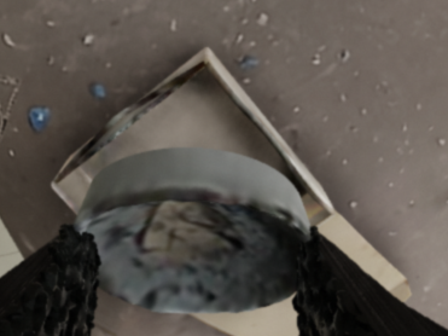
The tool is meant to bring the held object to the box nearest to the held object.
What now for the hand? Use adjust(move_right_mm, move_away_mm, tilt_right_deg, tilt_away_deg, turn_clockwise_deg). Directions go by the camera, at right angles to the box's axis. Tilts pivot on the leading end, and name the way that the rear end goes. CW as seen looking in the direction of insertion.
adjust(0.0, 3.1, -1, -22, 0)
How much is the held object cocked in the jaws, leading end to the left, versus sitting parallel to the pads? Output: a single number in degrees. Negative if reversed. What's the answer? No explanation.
0
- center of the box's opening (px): x=194, y=205
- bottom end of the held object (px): x=193, y=219
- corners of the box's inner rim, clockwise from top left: x=53, y=185, x=206, y=65, x=332, y=216, x=185, y=309
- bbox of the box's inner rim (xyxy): [53, 65, 332, 309]
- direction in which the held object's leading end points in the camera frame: [-0.04, -0.57, 0.82]
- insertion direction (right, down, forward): [-0.06, -0.22, 0.97]
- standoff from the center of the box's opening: 11.2 mm
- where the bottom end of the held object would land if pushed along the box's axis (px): x=194, y=194
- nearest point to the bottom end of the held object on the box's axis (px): x=192, y=230
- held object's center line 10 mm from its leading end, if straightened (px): x=192, y=244
